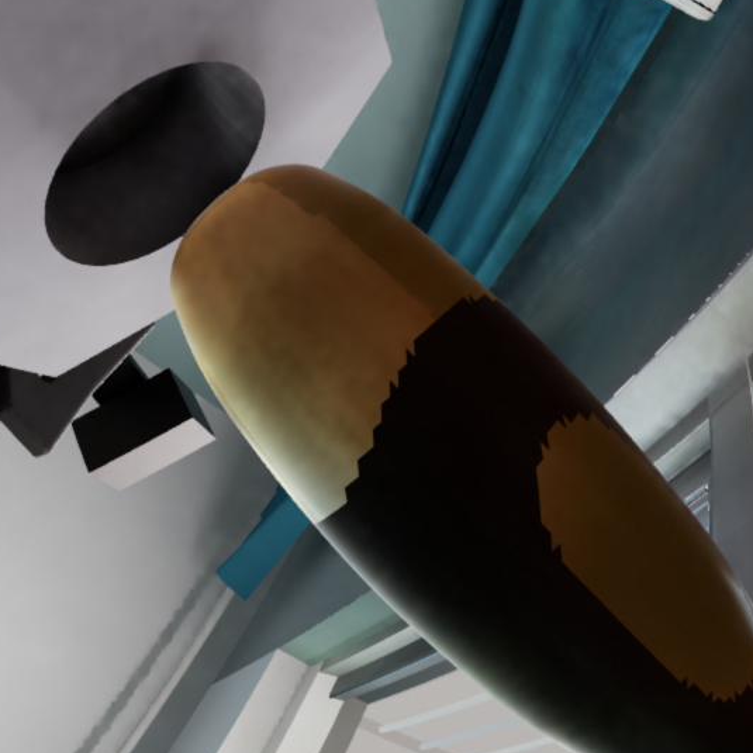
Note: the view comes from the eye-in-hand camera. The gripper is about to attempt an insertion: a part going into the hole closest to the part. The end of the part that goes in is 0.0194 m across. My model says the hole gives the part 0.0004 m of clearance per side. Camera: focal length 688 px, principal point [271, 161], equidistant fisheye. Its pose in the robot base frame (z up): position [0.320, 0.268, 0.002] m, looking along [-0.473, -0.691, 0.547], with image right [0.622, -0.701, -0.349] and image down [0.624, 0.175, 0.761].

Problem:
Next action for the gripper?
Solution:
Swing the part's rear end 6 deg toward the viewer, pivoting on its leading end. Move the part 1.7 mm to the left and 3.7 mm toward the viewer. Then guide it straight in.
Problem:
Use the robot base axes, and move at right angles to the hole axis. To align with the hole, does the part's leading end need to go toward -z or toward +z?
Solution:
-z
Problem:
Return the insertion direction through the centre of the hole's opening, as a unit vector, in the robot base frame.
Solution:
[-1.00, 0.00, 0.00]
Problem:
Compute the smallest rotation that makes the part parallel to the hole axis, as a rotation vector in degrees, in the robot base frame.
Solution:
[0, 4, 4]
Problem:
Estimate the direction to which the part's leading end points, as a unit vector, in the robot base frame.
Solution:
[-0.99, 0.07, -0.07]
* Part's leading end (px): [227, 212]
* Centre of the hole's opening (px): [162, 172]
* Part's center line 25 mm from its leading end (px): [449, 455]
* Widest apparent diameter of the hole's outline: 262 px
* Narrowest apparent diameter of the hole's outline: 148 px
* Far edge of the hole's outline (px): [204, 218]
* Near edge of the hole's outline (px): [104, 108]
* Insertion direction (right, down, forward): [-0.62, -0.62, 0.47]
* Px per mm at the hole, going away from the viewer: 7.2
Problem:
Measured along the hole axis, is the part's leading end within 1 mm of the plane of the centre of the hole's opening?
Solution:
No
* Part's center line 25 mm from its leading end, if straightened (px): [452, 455]
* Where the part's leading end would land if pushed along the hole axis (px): [195, 176]
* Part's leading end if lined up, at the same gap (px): [194, 210]
